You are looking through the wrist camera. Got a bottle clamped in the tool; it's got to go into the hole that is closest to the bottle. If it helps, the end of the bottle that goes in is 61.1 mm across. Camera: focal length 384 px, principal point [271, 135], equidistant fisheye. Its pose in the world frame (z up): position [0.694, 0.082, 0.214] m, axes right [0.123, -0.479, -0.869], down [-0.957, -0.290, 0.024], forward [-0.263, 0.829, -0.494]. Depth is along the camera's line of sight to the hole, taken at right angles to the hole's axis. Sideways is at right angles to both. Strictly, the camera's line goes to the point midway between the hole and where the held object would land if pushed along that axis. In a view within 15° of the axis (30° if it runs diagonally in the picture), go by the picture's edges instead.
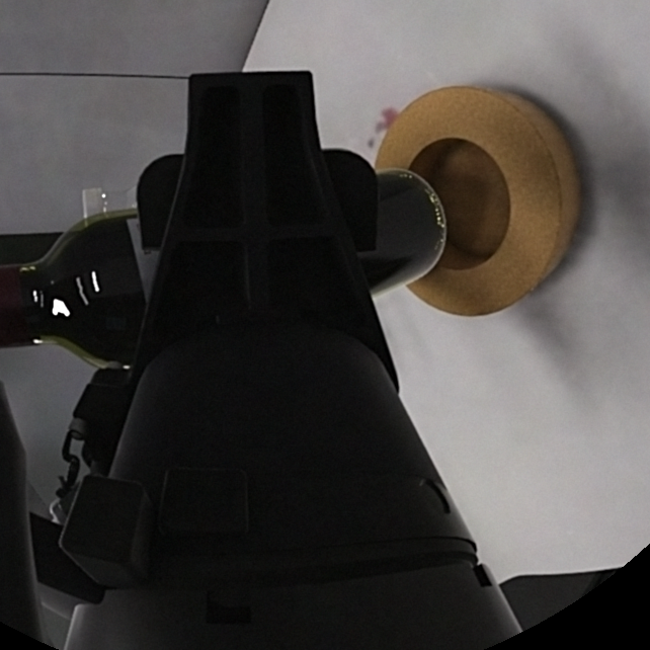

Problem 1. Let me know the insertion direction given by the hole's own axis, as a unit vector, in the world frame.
[0.00, 0.00, -1.00]

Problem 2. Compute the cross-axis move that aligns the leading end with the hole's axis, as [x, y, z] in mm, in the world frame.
[18.7, -21.1, 0.0]

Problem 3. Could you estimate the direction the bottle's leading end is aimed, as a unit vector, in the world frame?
[0.05, -0.01, -1.00]

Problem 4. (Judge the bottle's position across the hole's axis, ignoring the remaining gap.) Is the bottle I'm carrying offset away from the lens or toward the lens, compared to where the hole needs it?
It's offset away from the lens.

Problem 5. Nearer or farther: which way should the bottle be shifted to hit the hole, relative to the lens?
Nearer

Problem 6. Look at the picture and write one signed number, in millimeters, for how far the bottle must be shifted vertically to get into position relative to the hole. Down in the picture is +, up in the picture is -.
-2.2 mm

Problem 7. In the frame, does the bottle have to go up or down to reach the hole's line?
It has to go up in the frame.

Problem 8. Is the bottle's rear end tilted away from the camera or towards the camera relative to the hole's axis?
away

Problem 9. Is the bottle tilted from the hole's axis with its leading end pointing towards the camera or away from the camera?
towards

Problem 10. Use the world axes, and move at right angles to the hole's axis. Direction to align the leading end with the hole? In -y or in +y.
-y

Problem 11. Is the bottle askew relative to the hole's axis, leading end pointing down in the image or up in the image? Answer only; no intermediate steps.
up

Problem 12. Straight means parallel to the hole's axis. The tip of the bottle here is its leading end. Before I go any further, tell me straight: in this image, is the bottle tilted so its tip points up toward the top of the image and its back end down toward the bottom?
Yes
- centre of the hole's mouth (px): [451, 205]
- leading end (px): [405, 222]
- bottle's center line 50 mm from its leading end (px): [332, 245]
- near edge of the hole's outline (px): [508, 187]
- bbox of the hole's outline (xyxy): [402, 137, 510, 270]
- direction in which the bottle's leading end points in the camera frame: [0.88, -0.07, 0.47]
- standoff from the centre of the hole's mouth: 5.2 mm
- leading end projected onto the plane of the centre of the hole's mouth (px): [412, 220]
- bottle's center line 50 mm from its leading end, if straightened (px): [333, 240]
